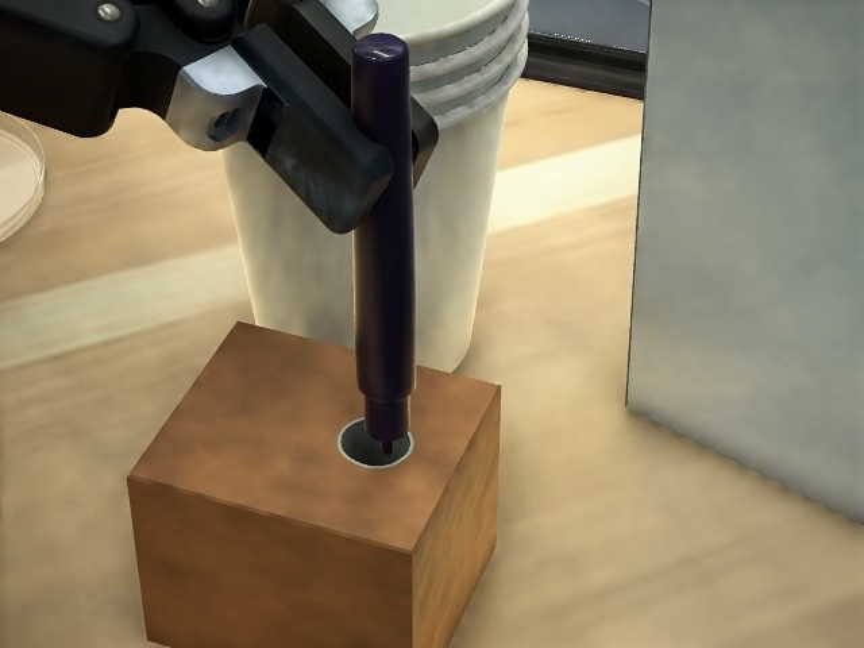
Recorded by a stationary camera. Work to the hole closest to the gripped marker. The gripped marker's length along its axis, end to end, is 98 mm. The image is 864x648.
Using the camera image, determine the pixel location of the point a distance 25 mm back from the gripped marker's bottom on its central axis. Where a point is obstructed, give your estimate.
[385, 360]
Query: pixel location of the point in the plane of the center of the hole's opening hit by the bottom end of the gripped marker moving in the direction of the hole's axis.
[387, 458]
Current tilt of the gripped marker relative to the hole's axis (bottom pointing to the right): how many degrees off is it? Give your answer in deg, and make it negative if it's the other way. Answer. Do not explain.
0
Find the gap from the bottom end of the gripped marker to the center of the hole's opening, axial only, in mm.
1.3
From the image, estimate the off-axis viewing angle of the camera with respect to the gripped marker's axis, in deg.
48
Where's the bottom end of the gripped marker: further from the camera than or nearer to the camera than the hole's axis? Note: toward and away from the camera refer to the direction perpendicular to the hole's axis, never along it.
Nearer
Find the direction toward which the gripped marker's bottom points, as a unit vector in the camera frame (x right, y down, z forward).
[0.01, 0.78, 0.62]
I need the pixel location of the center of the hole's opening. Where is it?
[375, 441]
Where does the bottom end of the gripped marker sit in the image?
[387, 453]
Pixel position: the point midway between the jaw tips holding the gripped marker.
[389, 184]
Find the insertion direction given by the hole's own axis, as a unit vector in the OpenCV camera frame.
[0.00, 0.77, 0.63]
